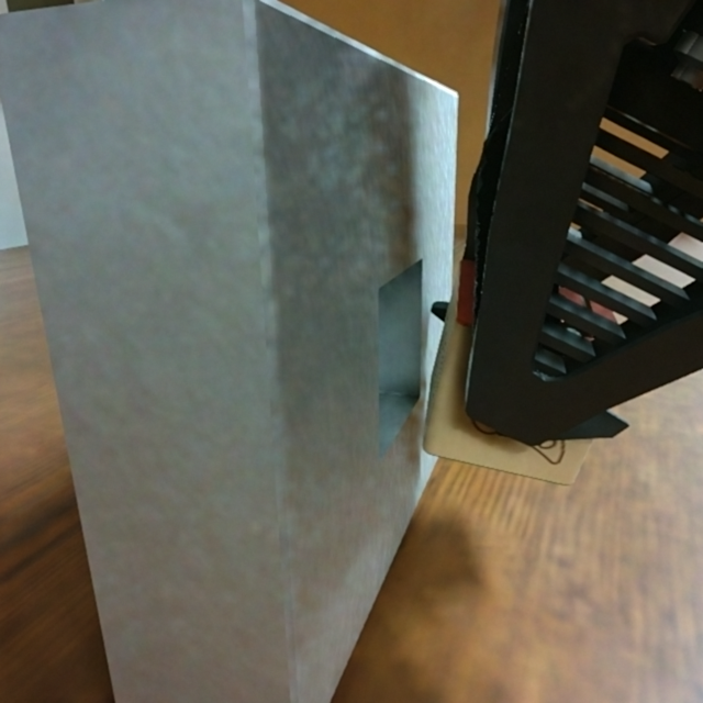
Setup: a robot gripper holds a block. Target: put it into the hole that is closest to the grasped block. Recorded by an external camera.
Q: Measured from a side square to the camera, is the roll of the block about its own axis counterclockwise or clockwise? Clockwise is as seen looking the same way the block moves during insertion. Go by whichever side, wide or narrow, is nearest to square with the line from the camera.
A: counterclockwise

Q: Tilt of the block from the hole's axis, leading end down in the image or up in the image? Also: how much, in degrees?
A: up, 6.9°

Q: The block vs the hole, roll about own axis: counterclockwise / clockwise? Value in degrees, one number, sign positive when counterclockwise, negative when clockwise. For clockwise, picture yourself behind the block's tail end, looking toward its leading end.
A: 11.1

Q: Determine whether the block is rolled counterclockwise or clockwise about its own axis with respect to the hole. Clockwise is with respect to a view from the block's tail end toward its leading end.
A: counterclockwise

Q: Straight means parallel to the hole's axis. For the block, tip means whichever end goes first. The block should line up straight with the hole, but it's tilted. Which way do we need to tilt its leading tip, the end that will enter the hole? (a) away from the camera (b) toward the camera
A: a

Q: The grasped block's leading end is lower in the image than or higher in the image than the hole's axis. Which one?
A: higher

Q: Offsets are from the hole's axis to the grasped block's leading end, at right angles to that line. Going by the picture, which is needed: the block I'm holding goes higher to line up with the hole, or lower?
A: lower

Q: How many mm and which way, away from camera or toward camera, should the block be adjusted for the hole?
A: 6.6 mm toward the camera.

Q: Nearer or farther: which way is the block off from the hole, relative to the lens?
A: Farther
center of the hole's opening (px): [402, 352]
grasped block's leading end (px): [441, 351]
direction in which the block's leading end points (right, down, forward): [-0.97, -0.21, 0.09]
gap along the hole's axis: 6.3 mm
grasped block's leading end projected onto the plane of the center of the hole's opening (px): [410, 348]
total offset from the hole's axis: 6.7 mm
